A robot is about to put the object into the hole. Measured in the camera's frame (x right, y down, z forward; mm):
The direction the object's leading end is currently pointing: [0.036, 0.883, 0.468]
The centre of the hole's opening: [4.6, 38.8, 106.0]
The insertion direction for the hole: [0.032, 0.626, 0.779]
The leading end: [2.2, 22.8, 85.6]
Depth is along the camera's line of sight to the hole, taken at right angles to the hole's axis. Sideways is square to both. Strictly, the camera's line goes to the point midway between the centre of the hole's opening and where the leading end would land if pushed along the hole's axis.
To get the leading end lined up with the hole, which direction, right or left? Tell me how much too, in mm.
right, 1.6 mm
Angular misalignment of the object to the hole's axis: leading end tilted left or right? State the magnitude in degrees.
right, 1°
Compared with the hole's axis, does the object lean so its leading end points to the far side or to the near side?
near side
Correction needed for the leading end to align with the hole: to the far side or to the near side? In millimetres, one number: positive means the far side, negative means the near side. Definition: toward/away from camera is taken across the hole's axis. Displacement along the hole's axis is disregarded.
0.3
